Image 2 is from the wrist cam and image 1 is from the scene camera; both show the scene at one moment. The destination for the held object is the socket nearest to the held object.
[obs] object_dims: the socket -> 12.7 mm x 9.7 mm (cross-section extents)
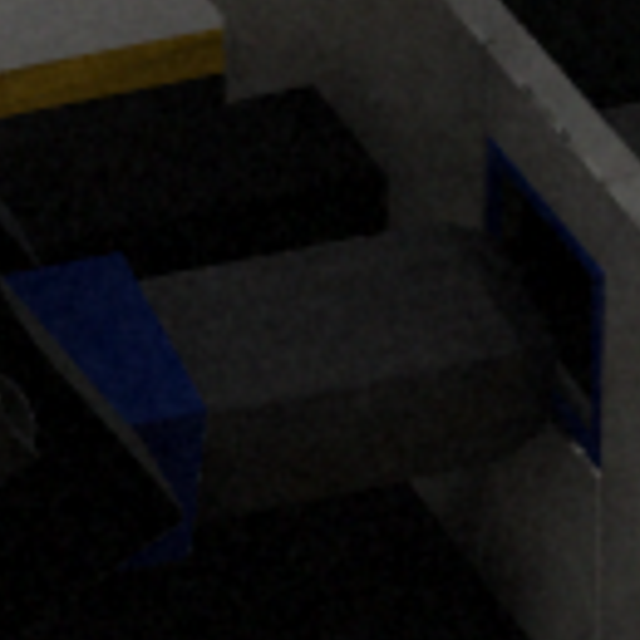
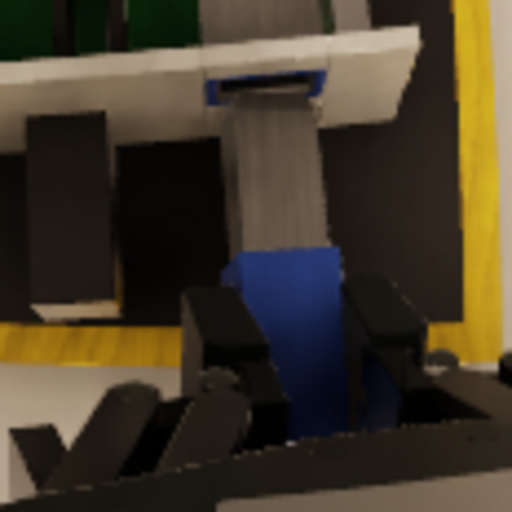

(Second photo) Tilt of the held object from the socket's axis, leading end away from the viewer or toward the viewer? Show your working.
If it were straight, the held object would be seen about 74° from end-on
It's seen about 72° from end-on
Its rear end leans 74 - 72 = 2° toward the viewer, so its leading end points away from the viewer
=> Away
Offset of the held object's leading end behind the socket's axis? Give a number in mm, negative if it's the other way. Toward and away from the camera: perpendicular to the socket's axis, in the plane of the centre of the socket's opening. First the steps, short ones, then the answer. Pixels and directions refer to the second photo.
The second photo: leading end at [265, 100], socket at [265, 88]
The first photo: leading end at [521, 331], socket at [541, 301]
Let g be the gap along the axis, d the offset away from the second photo's camera, and s the offset to the right in the second photo
s ≈ -0.2 mm
In the second photo it looks 1.6 mm out along the axis: 0.96 g + 0.28 d = 1.6
In the first photo it looks 1.4 mm across the axis (down is positive): 0.85 d + 0.53 s = 1.4
Solving: g = 1.1 mm, d = 1.8 mm
=> 1.8
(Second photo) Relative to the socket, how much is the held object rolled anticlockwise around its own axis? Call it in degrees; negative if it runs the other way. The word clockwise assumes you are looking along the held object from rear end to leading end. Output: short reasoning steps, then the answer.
Across its leading end, its midline runs from [227, 101] to [302, 98]
Matched to the socket, that would run from [226, 103] to [303, 96]
So it's rolled about 12° clockwise
=> -12
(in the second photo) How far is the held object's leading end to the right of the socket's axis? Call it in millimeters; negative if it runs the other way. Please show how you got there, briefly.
Leading end at [265, 100], socket at [265, 88]
Gap along the axis ≈ 1.2 mm
Pushed straight in, it lands at [264, 92]
Its miss has a component of 1.5 px to the left
Scale that way ≈ 7.04 px/mm
Offset = 1.5 / 7.04 = 0.2 mm
=> -0.2
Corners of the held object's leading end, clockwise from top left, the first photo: [493, 219], [567, 342], [550, 442], [477, 319]
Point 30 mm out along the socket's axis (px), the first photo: [61, 409]
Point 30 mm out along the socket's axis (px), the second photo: [282, 298]
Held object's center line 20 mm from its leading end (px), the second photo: [277, 236]
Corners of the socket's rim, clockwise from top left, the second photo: [217, 82], [314, 73], [311, 94], [218, 102]
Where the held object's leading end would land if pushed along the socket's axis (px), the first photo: [540, 326]
